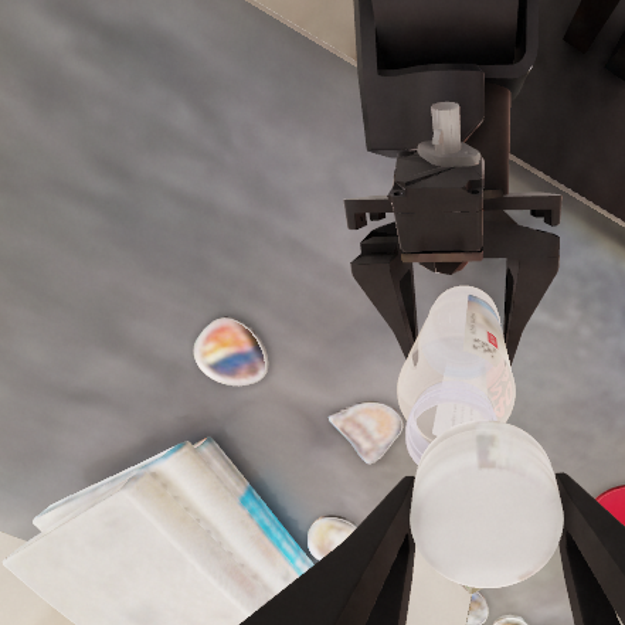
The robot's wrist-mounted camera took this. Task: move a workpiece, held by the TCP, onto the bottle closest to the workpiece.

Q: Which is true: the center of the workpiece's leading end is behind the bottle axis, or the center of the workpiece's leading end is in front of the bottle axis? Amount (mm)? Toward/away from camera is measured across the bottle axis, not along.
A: 4.0 mm in front

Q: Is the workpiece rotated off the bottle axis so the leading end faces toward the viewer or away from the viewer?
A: away
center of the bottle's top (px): (451, 441)
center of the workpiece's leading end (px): (484, 481)
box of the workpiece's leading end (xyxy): [416, 418, 552, 538]
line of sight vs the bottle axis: 34°

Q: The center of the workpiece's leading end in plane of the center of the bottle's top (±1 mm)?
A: no
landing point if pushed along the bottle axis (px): (482, 433)
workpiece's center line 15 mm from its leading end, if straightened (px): (485, 518)
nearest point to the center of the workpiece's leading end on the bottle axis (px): (445, 490)
